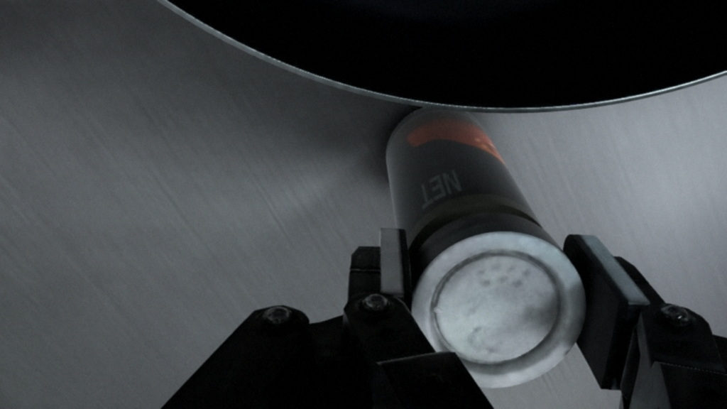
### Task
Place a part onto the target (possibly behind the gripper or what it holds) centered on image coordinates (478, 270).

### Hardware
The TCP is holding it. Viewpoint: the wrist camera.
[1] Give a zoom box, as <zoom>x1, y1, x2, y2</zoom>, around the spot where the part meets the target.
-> <zoom>280, 30, 610, 360</zoom>
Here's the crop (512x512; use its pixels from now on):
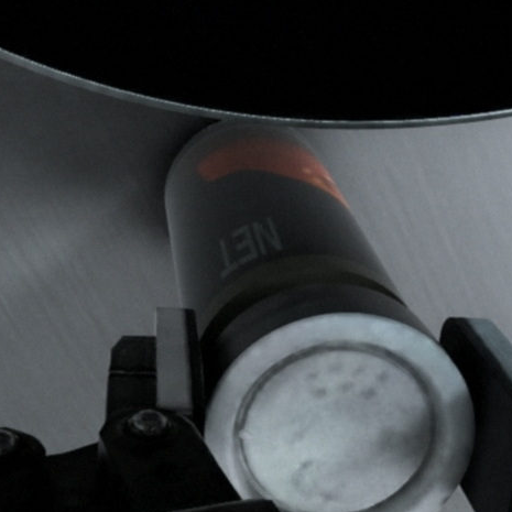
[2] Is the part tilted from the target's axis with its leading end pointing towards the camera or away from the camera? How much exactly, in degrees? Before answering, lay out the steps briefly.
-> Leading end at (321, 401)
10 mm back along its center line: (333, 432)
If it were straight, that would be at (333, 437)
The difference has a component of 4.8 px towards the camera
At about 5.45 px/mm, that's 4.8 / 5.45 = 0.9 mm
Its back end leans asin(0.9 / 10) = 5° that way, so its leading end points away from the camera
Final answer: Away, 5 deg
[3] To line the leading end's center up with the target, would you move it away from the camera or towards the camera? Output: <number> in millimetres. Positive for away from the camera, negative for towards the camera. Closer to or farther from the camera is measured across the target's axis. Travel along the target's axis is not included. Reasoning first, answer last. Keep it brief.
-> Leading end at (321, 401), target at (308, 373)
Gap along the axis ≈ 12.9 mm
Pushed straight on, it lands at (307, 360)
Its miss has a component of 13.6 px towards the camera
Scale that way ≈ 4.94 px/mm
Offset = 13.6 / 4.94 = 2.8 mm
Final answer: 2.8
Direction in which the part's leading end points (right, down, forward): [-0.01, -0.34, 0.94]
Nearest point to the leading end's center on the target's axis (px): (322, 415)
